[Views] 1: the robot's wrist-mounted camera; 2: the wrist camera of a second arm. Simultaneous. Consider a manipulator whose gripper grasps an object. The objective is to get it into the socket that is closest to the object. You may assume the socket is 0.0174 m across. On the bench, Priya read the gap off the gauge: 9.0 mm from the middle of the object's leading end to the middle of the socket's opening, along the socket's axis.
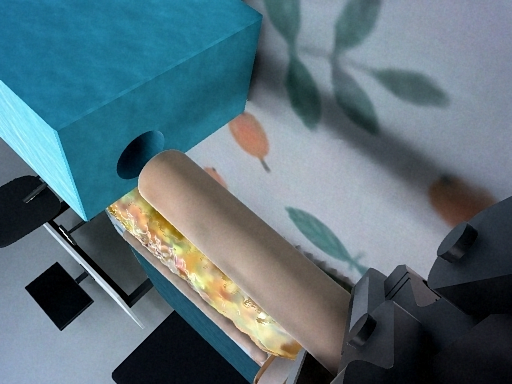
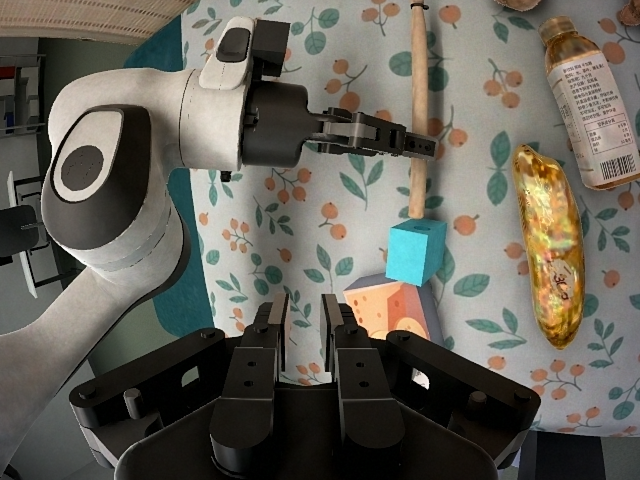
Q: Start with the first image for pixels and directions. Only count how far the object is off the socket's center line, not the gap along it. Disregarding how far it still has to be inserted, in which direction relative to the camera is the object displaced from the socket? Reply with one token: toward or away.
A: toward

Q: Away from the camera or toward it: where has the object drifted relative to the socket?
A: Toward it

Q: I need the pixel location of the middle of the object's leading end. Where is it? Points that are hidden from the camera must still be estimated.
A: (153,165)

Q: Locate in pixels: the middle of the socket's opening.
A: (141,155)

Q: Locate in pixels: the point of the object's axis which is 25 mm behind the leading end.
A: (220,225)

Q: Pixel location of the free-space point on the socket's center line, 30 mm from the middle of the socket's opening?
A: (216,221)

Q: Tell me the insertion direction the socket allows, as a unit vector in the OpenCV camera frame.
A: [-0.74, -0.61, 0.27]

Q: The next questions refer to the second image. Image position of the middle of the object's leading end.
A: (415,218)

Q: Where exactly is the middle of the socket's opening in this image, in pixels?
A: (422,228)

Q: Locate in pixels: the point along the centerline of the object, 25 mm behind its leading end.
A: (417,194)

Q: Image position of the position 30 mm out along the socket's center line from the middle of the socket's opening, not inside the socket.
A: (425,198)

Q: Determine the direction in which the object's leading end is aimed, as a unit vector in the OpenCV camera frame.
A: [0.00, 0.96, 0.29]

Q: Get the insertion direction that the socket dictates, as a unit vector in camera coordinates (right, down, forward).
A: [-0.02, 0.96, 0.29]

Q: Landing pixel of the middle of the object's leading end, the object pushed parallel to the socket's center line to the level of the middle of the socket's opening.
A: (415,227)

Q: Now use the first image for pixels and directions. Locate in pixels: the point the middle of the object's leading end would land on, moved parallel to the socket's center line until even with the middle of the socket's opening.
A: (131,146)
